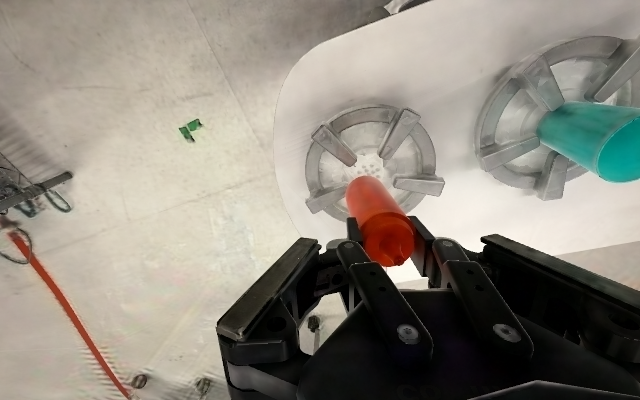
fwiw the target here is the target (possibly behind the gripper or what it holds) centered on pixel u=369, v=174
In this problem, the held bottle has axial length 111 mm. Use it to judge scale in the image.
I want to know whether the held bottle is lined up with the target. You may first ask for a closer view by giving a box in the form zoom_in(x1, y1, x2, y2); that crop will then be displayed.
zoom_in(230, 100, 500, 370)
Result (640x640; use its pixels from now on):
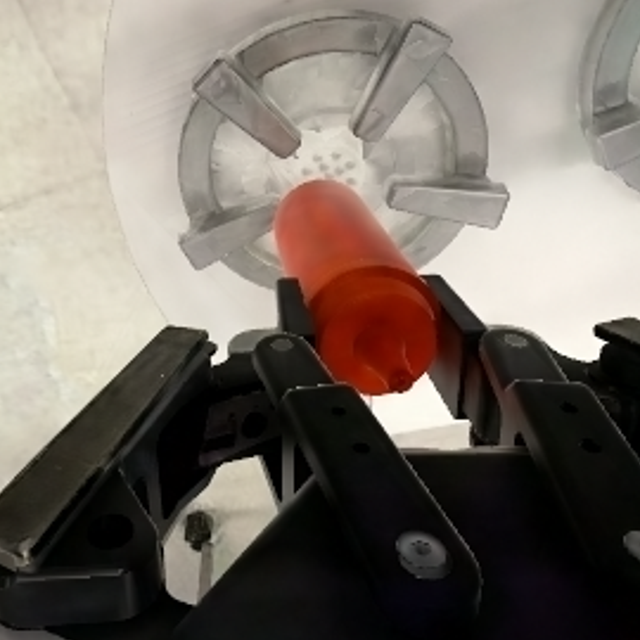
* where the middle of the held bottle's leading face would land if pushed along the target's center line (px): (311, 183)
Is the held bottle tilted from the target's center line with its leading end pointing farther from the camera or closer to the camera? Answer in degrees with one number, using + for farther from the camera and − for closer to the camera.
12
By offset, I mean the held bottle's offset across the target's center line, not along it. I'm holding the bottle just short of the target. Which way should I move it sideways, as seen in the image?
Right.
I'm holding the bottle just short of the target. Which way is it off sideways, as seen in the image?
Left.
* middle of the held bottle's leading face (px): (320, 224)
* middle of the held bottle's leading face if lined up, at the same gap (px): (341, 217)
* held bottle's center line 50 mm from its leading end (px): (344, 271)
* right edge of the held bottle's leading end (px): (366, 212)
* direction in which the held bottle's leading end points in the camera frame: [0.02, -0.30, 0.95]
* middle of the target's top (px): (330, 176)
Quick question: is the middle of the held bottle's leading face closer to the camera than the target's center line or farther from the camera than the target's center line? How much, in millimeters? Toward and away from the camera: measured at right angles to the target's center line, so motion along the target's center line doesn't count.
farther, 1.0 mm
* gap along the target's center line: 36.7 mm
